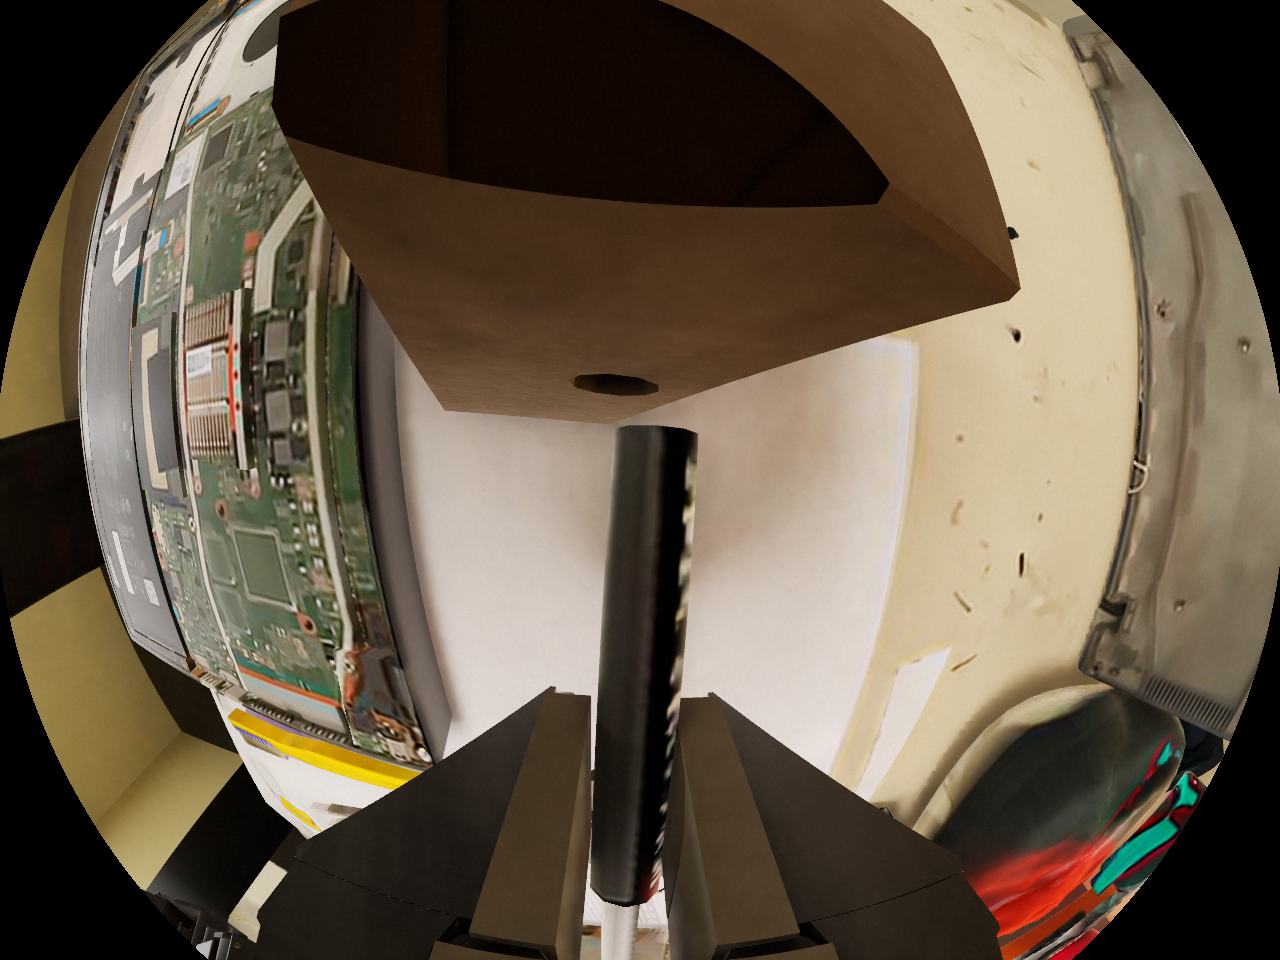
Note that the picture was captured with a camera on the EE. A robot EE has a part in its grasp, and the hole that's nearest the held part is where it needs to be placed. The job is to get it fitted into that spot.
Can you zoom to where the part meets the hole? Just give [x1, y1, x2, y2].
[430, 250, 910, 730]
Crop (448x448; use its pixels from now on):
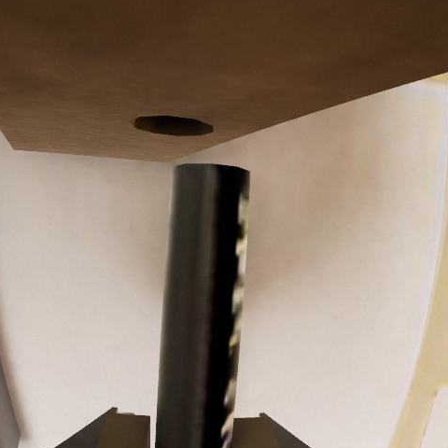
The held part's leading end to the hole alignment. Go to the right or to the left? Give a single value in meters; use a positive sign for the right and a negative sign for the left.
-0.0050
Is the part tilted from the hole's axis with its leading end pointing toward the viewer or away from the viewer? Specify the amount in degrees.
toward, 1°
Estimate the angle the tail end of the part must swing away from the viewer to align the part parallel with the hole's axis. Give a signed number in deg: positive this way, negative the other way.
-1
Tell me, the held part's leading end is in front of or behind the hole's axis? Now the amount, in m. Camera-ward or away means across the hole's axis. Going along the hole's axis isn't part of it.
in front, 0.0004 m
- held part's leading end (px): (212, 168)
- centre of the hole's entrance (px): (173, 126)
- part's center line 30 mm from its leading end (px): (197, 403)
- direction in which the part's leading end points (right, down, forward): [0.06, -1.00, -0.02]
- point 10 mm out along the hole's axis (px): (167, 208)
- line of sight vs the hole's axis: 78°
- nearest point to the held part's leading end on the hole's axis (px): (170, 166)
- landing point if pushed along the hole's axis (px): (214, 128)
